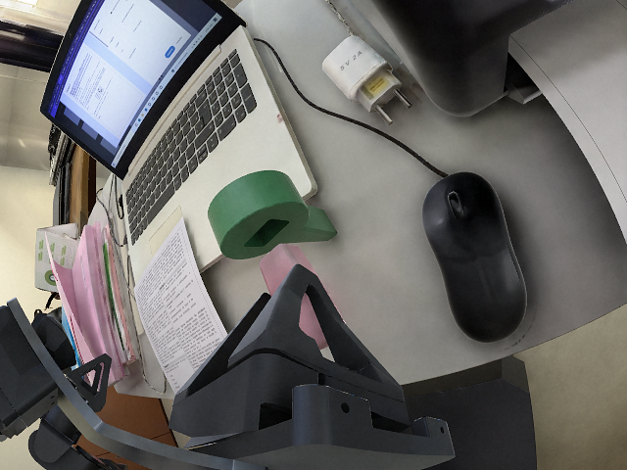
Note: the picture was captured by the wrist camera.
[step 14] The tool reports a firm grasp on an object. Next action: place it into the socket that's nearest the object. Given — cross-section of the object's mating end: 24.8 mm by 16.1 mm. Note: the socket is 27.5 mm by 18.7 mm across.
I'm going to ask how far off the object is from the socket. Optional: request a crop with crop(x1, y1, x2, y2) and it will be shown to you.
crop(170, 180, 400, 410)
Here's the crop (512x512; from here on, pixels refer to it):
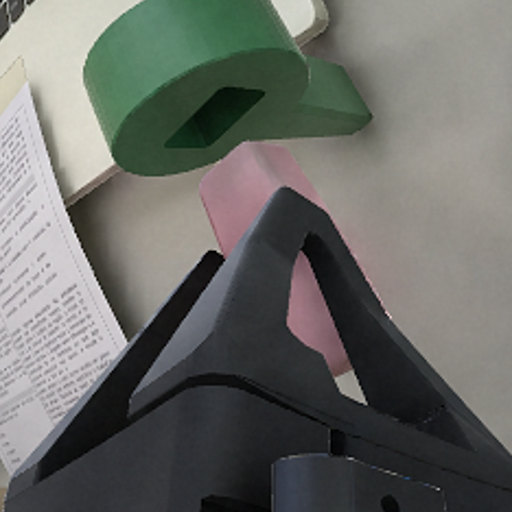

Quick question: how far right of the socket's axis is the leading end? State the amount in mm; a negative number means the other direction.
0.6

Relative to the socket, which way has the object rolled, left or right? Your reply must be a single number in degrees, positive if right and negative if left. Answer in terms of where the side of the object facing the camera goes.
3

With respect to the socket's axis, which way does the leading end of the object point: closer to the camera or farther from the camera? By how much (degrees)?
5° farther

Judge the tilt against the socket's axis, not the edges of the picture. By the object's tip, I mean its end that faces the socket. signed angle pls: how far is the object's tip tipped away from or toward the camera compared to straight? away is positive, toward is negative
+5°
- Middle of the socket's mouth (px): (214, 119)
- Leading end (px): (238, 161)
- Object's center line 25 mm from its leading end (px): (280, 242)
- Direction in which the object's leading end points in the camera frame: [-0.46, -0.78, 0.42]

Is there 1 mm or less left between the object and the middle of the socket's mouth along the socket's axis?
No
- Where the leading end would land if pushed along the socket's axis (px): (216, 118)
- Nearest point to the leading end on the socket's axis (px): (235, 162)
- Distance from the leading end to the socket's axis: 0.6 mm
